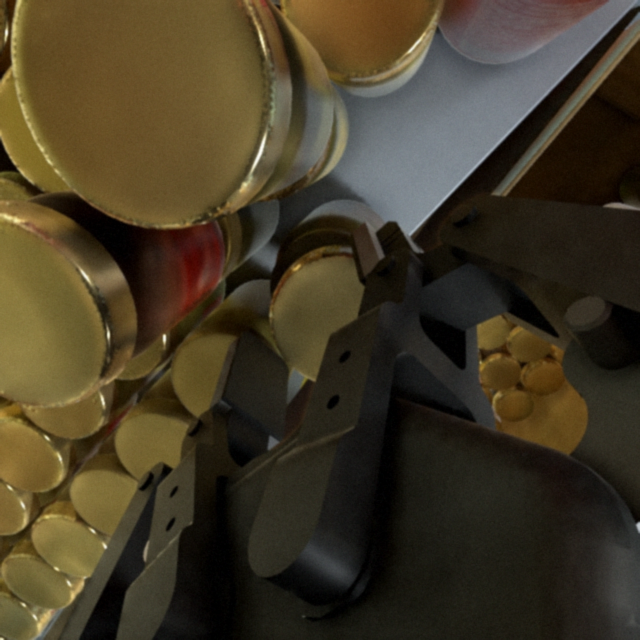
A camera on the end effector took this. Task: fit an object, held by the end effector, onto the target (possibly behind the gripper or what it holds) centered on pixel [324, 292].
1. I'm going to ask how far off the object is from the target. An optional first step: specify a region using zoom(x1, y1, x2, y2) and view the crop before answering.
zoom(210, 180, 450, 420)
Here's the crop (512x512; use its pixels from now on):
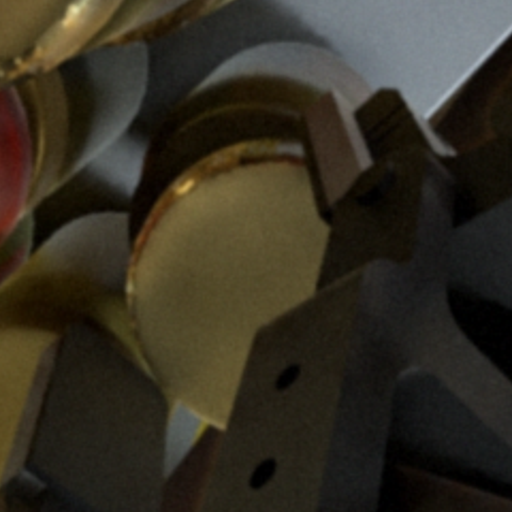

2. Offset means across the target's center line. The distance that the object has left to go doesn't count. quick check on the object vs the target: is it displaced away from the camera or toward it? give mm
away from the camera, 1.8 mm

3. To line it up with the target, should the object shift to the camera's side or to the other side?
the camera's side

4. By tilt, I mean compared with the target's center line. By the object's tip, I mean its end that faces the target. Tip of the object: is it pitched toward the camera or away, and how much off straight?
Away, 3°

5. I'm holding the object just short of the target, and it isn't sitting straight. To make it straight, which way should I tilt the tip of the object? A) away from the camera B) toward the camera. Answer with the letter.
B
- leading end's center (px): (281, 286)
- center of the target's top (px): (243, 239)
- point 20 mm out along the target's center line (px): (224, 281)
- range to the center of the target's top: 16.8 cm
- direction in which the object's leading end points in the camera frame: [0.15, -0.34, 0.93]
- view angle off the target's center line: 21 degrees
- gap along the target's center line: 9.7 mm
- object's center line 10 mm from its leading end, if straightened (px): (274, 310)
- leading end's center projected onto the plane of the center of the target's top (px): (287, 266)
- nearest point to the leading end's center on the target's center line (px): (234, 258)
